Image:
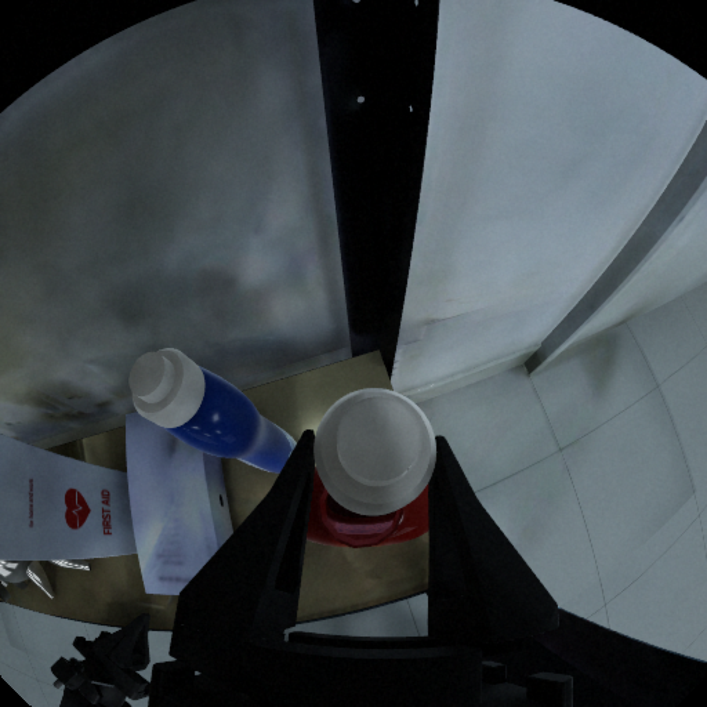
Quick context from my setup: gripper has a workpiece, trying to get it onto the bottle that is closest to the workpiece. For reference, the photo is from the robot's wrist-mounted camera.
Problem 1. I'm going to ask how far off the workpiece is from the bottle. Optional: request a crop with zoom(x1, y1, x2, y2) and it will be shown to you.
zoom(210, 300, 530, 620)
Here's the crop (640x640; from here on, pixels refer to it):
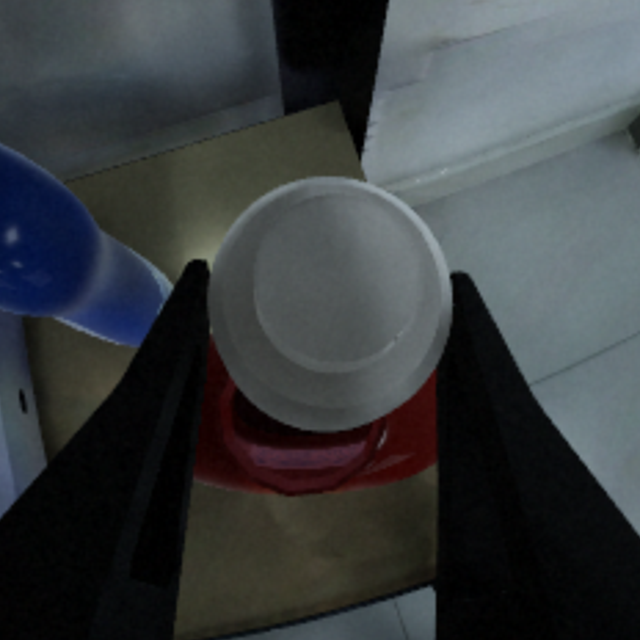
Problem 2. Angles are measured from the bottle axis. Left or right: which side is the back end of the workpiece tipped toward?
Right
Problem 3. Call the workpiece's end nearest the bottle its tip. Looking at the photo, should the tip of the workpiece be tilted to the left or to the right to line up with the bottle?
To the right.
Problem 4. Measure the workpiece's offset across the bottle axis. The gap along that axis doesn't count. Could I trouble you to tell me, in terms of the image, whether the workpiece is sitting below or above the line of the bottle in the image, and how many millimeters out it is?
Above, 20.5 mm
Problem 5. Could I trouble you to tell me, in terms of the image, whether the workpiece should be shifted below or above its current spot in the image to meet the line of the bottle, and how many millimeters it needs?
Below, 20.5 mm
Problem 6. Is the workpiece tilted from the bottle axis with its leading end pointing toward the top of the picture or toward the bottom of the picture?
down
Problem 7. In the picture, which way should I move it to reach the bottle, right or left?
left
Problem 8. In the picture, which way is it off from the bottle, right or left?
right
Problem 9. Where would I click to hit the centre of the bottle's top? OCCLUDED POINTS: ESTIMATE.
[300, 412]
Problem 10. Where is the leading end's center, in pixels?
[325, 316]
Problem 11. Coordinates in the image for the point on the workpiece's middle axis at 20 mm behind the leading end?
[331, 294]
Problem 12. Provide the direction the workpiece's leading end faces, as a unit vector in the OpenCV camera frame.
[0.01, 0.49, 0.87]
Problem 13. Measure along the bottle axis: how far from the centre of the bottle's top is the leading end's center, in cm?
Hard to tell from nearly end-on: roughly 2.10 to 3.80 cm. A side view would settle it.
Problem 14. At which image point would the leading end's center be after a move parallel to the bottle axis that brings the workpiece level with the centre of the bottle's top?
[324, 327]
